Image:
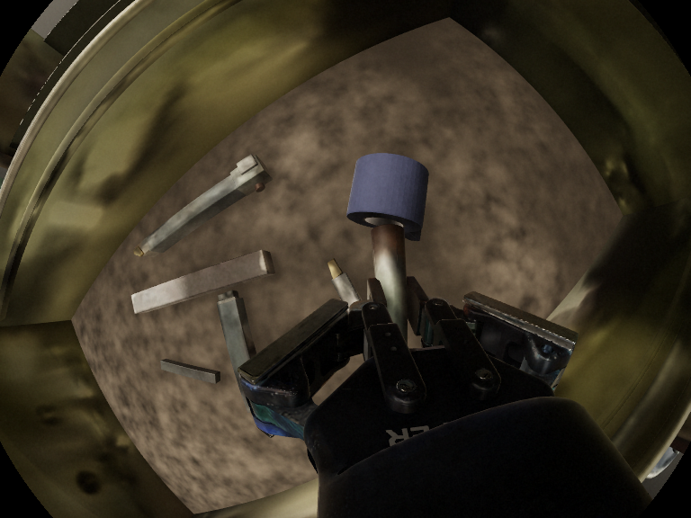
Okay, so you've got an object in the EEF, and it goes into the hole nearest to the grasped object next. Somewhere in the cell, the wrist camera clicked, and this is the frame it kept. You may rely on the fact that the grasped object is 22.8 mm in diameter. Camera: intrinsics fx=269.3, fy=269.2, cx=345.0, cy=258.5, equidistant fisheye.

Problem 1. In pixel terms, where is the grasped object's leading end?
x=387, y=231

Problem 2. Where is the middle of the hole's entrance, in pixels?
x=384, y=222

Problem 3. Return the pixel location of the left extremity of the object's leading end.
x=370, y=231

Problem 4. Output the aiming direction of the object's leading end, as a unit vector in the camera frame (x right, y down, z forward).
[-0.02, -0.95, 0.32]

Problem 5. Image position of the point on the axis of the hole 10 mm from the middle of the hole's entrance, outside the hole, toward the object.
x=381, y=237

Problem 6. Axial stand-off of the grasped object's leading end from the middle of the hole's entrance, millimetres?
4.5 mm

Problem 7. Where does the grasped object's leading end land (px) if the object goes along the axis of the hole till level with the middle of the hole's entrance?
x=388, y=224

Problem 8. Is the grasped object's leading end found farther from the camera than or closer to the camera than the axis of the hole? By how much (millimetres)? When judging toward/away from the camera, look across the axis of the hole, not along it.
Can't tell exactly from this view: somewhere between 5.0 mm closer and 9.0 mm farther. A closer look or another angle would help.

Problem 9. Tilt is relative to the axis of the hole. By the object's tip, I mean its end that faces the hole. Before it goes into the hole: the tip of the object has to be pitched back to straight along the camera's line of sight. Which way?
Toward the lens

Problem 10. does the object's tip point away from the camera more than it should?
yes

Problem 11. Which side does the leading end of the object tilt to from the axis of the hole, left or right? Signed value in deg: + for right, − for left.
-13
